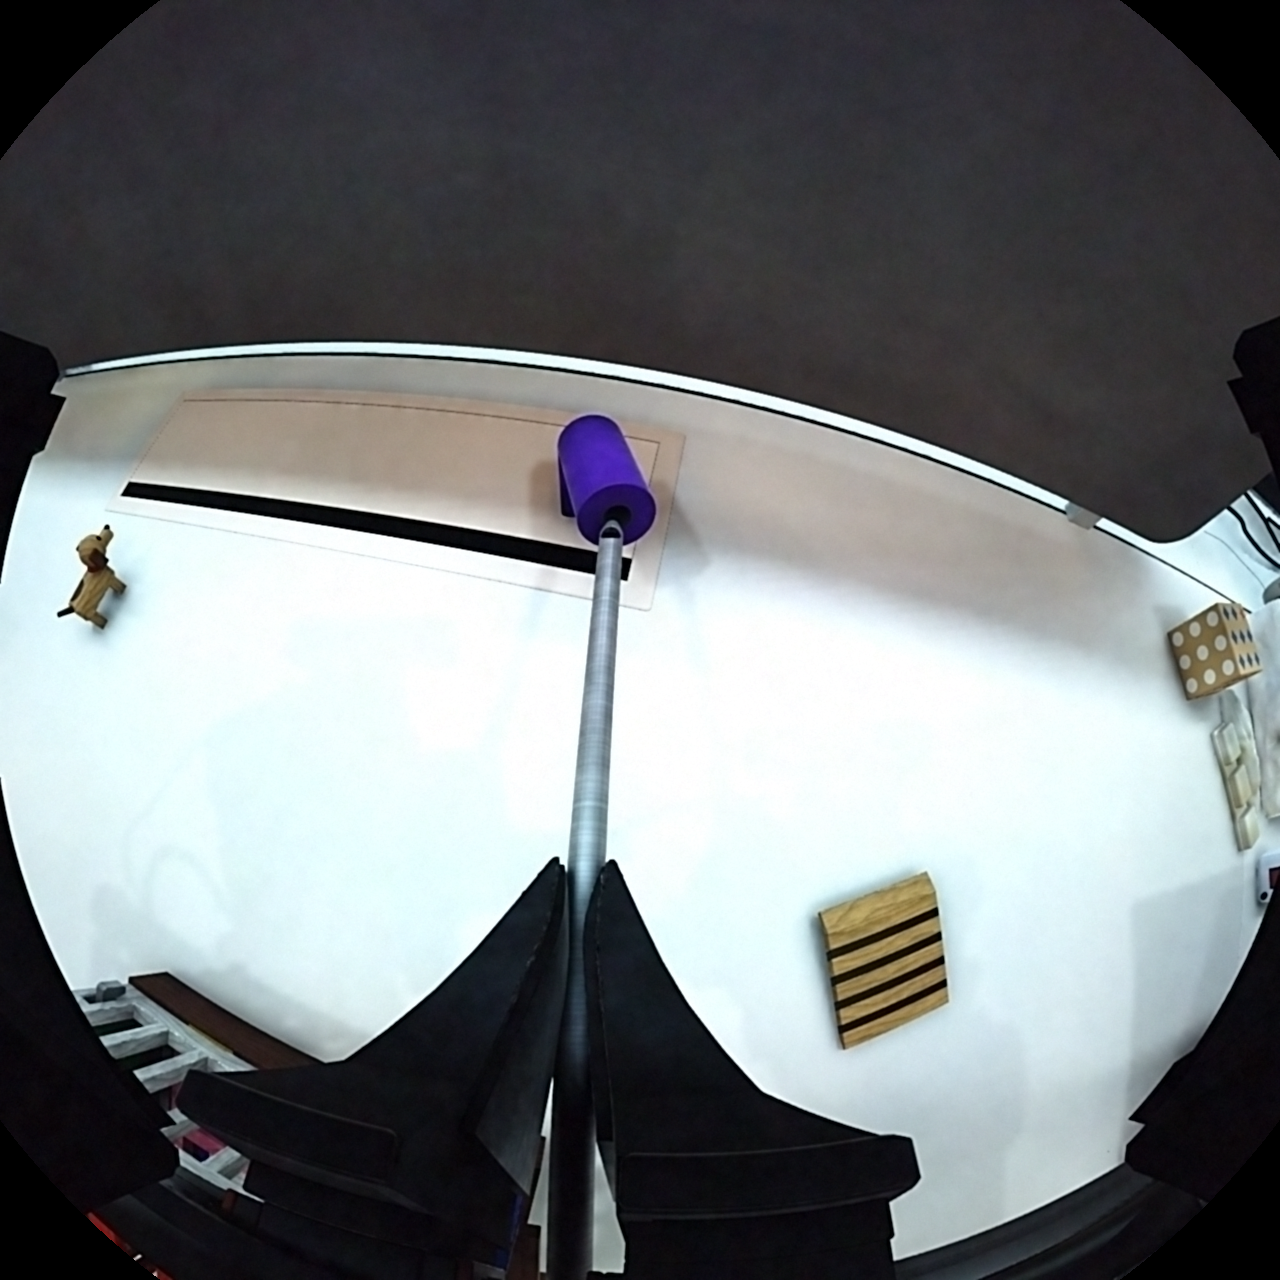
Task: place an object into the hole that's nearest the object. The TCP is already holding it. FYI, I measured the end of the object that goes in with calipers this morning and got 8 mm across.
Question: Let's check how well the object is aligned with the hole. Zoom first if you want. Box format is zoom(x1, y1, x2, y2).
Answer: zoom(570, 480, 670, 580)
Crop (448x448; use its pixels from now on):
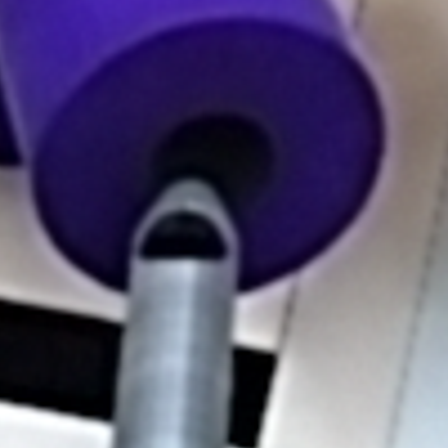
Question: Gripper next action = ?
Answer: Swing the object's tail end 13° right and 7° to the far side, pivoting on its leading end. Shift the object 2.6 mm right and 3.5 mm to the far side. Then slide it straight in.
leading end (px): (190,202)
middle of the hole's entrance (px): (212,166)
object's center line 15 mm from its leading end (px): (180,317)
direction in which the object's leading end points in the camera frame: [0.01, -0.72, 0.69]
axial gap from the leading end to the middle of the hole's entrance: 7.7 mm
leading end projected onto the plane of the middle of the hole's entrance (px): (170,144)
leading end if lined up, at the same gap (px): (233,223)
